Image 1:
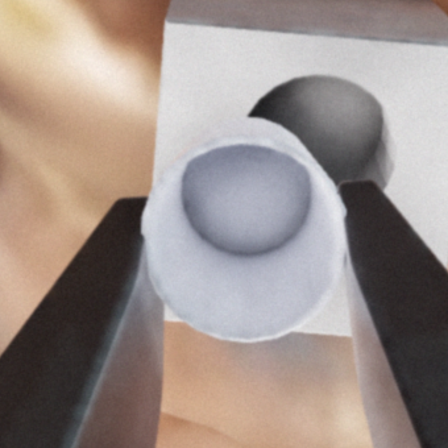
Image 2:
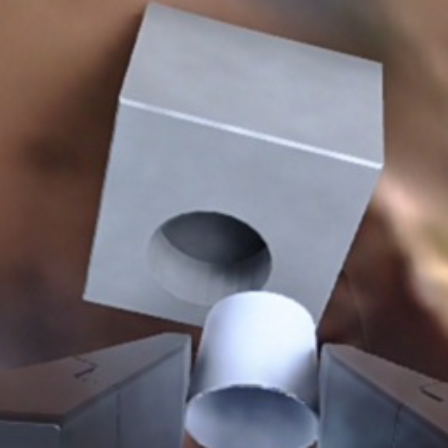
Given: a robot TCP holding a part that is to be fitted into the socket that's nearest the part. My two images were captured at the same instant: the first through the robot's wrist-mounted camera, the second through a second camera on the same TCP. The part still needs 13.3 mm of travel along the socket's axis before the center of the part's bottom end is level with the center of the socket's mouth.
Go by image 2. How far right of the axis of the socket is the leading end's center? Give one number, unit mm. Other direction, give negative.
10.1
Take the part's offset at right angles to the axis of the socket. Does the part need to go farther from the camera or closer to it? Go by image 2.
Closer to the camera, by 0.7 mm.
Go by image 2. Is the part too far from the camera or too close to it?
Too far from the camera, by 0.7 mm.
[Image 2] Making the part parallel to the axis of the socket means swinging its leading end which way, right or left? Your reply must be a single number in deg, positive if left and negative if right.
-1.0
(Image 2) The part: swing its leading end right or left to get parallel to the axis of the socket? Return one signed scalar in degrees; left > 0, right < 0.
-1.0
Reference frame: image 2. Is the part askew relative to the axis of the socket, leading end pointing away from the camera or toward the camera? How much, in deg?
Toward, 7.8 degrees
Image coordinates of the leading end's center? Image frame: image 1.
x=246, y=187
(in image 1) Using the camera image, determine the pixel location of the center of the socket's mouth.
x=317, y=150
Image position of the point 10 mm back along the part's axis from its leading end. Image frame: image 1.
x=245, y=212
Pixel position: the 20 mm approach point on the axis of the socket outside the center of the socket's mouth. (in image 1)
x=333, y=213
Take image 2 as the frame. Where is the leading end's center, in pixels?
x=260, y=324
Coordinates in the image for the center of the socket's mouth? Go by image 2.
x=209, y=260
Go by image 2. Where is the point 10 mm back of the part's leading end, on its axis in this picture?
x=256, y=374
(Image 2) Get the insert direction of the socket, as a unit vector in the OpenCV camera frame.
[0.06, -0.70, 0.71]
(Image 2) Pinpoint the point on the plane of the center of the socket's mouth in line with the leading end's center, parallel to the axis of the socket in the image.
x=266, y=271
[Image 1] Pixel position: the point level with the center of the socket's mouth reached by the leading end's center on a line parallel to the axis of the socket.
x=244, y=148
